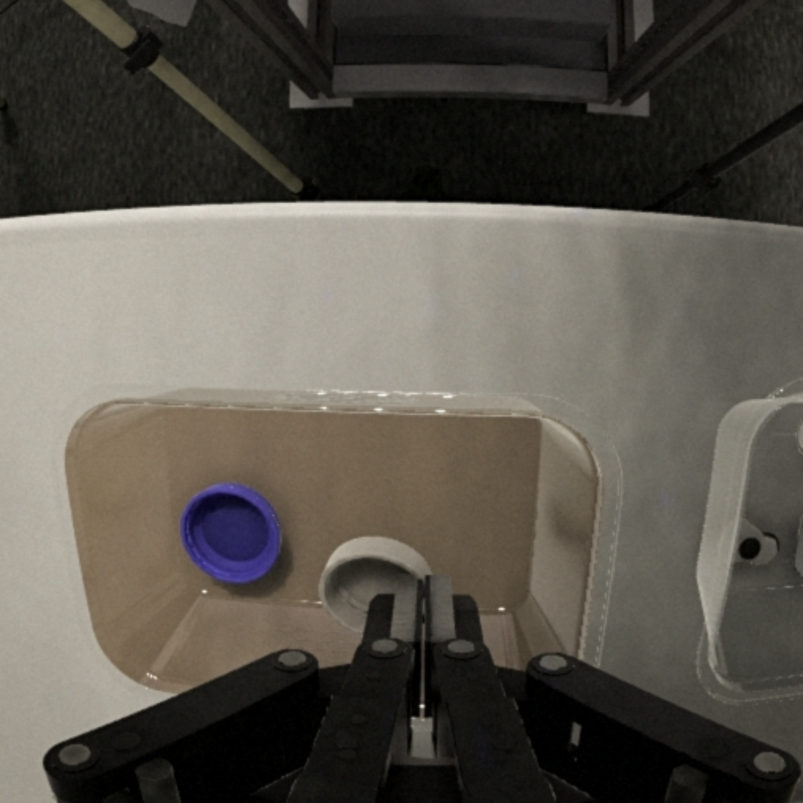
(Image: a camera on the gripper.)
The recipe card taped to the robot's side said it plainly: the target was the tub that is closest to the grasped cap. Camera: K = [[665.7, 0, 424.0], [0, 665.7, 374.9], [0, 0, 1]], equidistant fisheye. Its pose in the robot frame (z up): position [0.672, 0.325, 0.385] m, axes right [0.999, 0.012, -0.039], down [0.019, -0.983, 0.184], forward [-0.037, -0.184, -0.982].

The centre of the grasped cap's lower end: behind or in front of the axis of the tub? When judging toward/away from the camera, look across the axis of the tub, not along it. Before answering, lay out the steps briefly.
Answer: Leading end at (379, 579), tub at (316, 579)
Gap along the axis ≈ 6.8 mm
Pushed straight in, it lands at (382, 568)
Its miss has a component of 30.4 px toward the viewer
Scale that way ≈ 2.96 px/mm
Offset = 30.4 / 2.96 = 10.3 mm
Answer: In front

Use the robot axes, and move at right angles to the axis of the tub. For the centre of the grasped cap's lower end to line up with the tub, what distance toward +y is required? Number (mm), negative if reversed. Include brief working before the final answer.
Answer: Move to the right ≈ -17.2 mm, along [0.96, -0.29, 0.00]
Move away from the viewer ≈ 10.3 mm, along [-0.29, -0.96, 0.00]
y: -17.2 × -0.29 + 10.3 × -0.96 = -4.9 mm
Answer: -4.9

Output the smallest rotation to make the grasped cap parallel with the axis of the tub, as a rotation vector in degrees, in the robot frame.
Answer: [-11, 4, 0]

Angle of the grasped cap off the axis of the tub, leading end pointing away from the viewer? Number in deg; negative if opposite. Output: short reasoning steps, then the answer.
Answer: If it were straight, the grasped cap would be seen about 29° from end-on
It's seen about 41° from end-on
Its tail end leans 41 - 29 = 12° away from the viewer, so its leading end points toward the viewer
Answer: -12

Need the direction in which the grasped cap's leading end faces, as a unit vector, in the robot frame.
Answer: [0.06, 0.19, -0.98]

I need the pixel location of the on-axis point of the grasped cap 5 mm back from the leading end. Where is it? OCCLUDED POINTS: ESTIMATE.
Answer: (376, 590)

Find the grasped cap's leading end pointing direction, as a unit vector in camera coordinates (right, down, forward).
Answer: [0.10, -0.37, 0.92]

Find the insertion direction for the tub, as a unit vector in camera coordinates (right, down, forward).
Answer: [0.04, -0.18, 0.98]

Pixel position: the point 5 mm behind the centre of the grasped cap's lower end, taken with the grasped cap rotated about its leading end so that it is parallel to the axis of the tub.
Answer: (377, 587)
